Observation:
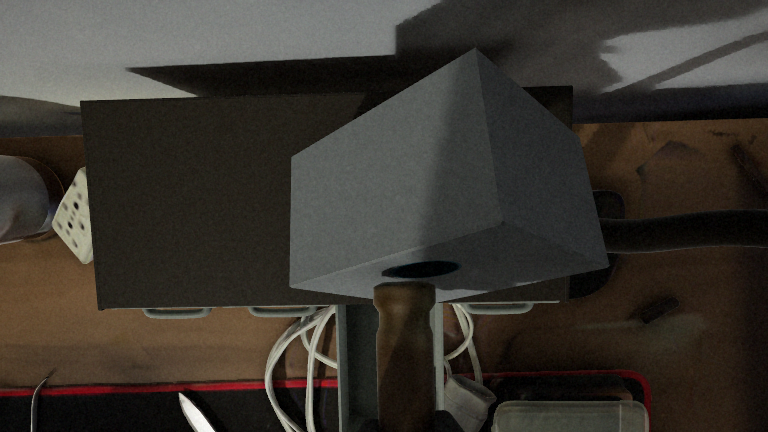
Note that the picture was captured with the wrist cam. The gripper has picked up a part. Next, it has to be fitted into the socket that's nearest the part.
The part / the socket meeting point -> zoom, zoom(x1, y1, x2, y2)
zoom(280, 162, 550, 432)
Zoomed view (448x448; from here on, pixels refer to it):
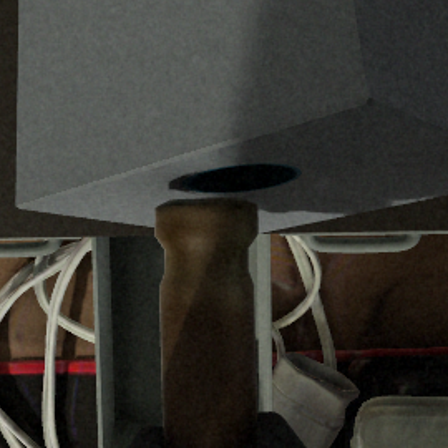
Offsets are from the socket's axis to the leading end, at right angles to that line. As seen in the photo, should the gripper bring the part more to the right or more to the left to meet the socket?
It should bring it more to the right.
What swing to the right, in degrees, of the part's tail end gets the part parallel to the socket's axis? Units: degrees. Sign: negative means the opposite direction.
1
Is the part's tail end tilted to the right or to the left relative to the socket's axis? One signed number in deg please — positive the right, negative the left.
-1
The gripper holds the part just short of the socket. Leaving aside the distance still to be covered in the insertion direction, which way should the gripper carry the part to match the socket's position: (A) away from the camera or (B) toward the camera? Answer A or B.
A
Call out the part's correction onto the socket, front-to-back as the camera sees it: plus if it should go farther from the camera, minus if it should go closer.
+2.3 mm
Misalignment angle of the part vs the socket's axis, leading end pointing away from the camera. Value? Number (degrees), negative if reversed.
-11
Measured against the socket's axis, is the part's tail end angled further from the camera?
yes
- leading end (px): (205, 198)
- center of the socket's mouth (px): (241, 179)
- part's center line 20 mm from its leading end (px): (213, 344)
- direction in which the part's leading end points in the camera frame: [-0.05, -0.98, 0.17]
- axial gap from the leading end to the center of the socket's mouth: 0.29 cm
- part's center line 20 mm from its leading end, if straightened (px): (216, 345)
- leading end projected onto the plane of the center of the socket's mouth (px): (204, 178)
